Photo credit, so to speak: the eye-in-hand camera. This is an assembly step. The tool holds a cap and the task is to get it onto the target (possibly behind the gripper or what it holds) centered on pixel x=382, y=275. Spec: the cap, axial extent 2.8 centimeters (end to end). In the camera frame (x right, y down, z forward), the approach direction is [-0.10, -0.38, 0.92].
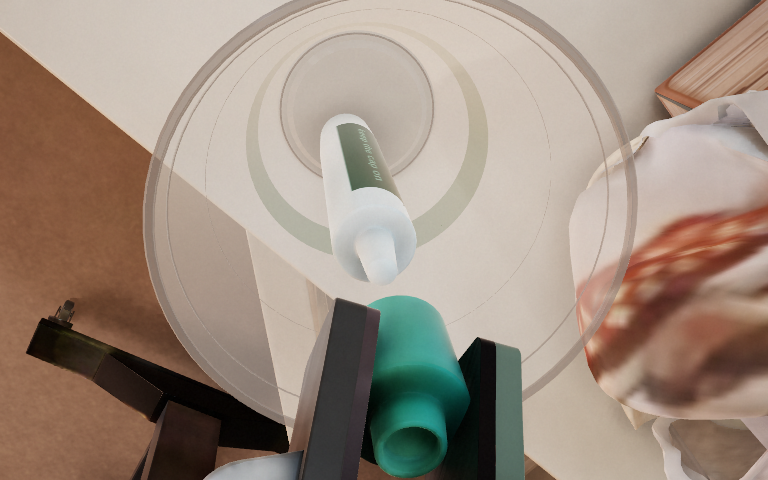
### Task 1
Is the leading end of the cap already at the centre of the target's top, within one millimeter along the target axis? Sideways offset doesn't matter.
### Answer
no
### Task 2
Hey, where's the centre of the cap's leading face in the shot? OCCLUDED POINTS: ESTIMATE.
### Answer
(394, 339)
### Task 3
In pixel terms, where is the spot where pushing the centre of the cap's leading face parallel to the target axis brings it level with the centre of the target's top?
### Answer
(383, 292)
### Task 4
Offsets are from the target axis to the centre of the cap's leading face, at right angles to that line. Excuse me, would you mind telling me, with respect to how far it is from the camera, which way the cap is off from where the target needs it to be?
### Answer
Too far from the camera
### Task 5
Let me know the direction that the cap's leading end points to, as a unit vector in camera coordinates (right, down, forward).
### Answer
[-0.07, -0.44, 0.90]
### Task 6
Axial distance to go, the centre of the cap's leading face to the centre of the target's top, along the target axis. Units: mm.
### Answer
17.9 mm
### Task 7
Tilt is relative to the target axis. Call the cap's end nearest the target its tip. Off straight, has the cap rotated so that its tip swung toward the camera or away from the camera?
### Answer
Toward the camera
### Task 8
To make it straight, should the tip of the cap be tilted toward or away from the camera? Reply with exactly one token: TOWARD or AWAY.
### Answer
AWAY
